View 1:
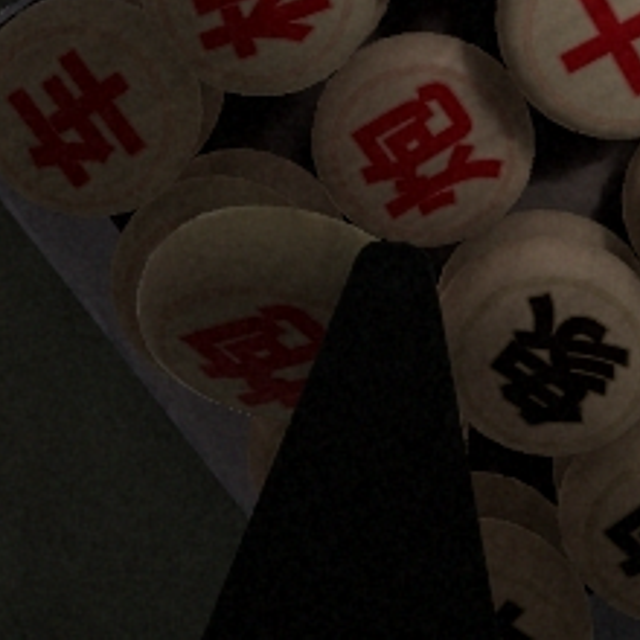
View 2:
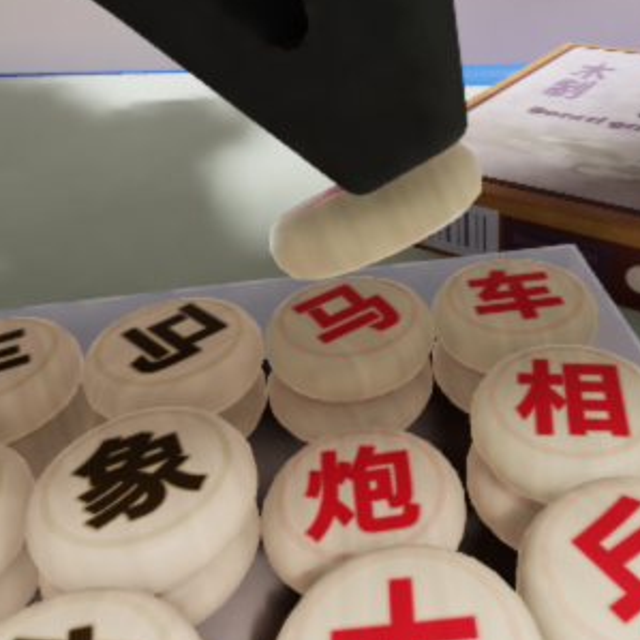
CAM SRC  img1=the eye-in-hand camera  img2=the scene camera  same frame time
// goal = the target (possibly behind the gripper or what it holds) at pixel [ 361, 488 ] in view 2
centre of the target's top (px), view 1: (422, 154)
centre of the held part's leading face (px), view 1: (292, 281)
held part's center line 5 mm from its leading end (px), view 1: (283, 329)
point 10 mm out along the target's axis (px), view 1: (423, 189)
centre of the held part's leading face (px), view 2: (390, 238)
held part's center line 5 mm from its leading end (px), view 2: (372, 201)
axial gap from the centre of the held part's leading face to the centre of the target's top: 31 mm
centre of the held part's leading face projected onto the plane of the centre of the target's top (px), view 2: (404, 427)
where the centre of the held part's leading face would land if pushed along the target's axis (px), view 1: (319, 150)

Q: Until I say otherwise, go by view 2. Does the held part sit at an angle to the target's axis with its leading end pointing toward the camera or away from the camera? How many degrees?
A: toward, 20°

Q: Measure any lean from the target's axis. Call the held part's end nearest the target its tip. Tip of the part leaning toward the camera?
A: Yes

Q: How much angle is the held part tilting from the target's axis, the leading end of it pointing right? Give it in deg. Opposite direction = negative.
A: 20

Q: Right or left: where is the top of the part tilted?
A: left

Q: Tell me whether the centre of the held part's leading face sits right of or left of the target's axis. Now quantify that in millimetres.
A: right, 7 mm

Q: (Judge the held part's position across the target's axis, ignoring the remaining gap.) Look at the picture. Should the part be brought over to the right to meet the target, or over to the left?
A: left

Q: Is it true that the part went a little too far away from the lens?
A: Yes

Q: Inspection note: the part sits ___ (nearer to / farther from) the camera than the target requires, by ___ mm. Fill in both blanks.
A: Farther from, 10 mm

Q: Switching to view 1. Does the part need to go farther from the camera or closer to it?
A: Closer to the camera, by 1 mm.
